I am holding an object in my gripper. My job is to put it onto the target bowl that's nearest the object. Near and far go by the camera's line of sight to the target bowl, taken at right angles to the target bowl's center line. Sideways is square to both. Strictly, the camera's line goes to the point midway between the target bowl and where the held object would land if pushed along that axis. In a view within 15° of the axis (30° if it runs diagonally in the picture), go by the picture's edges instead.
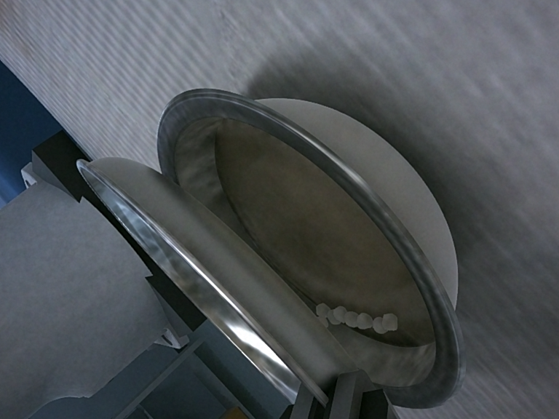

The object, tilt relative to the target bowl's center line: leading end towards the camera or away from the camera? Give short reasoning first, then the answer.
If it were straight, the object would be seen about 70° from end-on
It's seen about 83° from end-on
Its tail end leans 83 - 70 = 13° away from the camera, so its leading end points towards the camera
So: Towards
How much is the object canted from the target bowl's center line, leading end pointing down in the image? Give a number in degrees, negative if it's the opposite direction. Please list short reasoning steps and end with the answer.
Leading end at x=258, y=290
10 mm back along its center line: x=237, y=311
If it were straight, that would be at x=237, y=309
The difference has a component of 0.4 px down in the image
At about 3.01 px/mm, that's 0.4 / 3.01 = 0.1 mm
Its tail end leans asin(0.1 / 10) = 1° that way, so its leading end points up in the image
So: -1
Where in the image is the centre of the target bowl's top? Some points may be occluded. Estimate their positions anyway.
x=287, y=264
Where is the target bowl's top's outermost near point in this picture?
x=366, y=188
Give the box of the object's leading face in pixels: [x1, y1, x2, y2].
[142, 162, 387, 414]
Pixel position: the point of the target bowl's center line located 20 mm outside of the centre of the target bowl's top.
x=247, y=302
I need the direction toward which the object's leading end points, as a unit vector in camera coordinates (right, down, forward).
[0.70, -0.67, 0.24]
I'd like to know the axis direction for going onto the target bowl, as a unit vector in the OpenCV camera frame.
[0.67, -0.60, 0.44]
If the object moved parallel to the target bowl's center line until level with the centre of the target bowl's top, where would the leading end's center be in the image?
x=286, y=263
